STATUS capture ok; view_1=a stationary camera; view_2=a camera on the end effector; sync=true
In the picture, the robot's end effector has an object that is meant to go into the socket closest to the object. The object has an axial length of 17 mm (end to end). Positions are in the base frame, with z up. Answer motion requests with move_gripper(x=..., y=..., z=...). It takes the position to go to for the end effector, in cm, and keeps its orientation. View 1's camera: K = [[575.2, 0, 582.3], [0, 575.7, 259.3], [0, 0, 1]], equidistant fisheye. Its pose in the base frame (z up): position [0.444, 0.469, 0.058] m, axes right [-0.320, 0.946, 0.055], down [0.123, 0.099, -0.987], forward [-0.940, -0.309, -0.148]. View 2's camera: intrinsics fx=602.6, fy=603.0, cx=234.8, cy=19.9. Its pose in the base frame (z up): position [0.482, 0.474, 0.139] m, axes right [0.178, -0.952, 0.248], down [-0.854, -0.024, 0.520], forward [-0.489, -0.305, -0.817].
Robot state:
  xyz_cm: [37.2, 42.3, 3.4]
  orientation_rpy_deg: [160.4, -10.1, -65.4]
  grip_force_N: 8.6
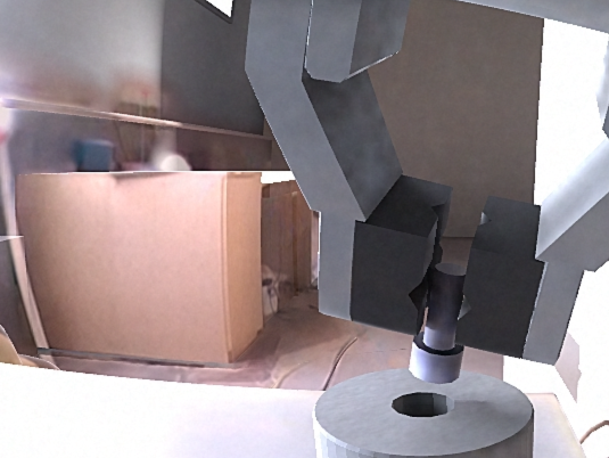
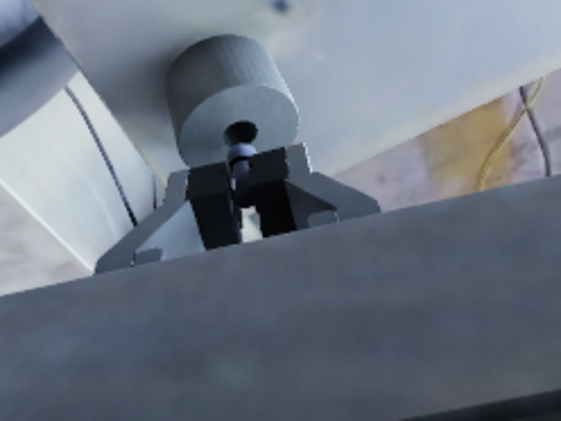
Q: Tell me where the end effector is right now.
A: [37.2, 42.3, 3.4]
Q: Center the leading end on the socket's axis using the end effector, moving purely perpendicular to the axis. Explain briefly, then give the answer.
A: Now at [37.2, 42.3, 3.4]
Move by [0.3, 0.0, 0.0]
x: 37.2 + 0.3 = 37.5
y: 42.3 + 0.0 = 42.3
z: 3.4 + 0.0 = 3.4
Final answer: move_gripper(x=37.5, y=42.3, z=3.4)
